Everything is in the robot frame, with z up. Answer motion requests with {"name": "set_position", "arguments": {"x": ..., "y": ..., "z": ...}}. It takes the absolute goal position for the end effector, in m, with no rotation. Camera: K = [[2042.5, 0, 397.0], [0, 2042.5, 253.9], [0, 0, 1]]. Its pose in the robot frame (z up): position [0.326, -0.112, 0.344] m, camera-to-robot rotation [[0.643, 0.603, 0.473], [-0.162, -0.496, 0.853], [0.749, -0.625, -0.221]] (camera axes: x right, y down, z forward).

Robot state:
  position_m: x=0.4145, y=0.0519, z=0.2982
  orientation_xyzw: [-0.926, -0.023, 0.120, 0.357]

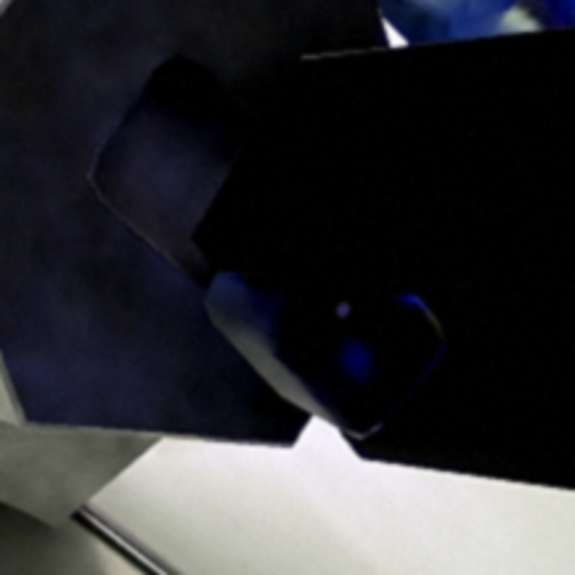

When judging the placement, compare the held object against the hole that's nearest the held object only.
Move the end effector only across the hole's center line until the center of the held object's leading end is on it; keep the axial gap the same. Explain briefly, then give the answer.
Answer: Now at x=0.4145, y=0.0519, z=0.2982
Move by x=-0.0091, y=0.0046, z=0.0067
x: 0.4145 - 0.0091 = 0.4054
y: 0.0519 + 0.0046 = 0.0565
z: 0.2982 + 0.0067 = 0.3049
Answer: {"name": "set_position", "arguments": {"x": 0.4054, "y": 0.0565, "z": 0.3049}}
